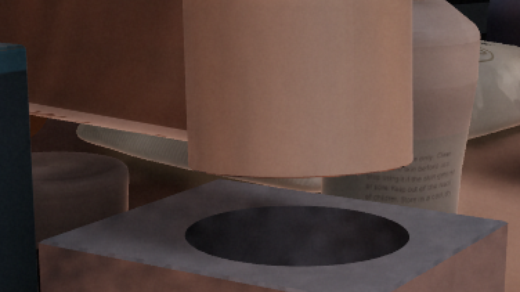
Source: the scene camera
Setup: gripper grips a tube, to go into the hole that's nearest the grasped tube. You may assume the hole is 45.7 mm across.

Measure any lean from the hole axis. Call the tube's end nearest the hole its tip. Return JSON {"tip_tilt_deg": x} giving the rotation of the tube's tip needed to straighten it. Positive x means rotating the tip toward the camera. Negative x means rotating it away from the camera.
{"tip_tilt_deg": -5}
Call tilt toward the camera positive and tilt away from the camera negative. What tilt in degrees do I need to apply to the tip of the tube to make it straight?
-5°
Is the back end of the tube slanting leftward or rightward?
It slants leftward.
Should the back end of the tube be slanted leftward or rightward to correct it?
It should be slanted rightward.
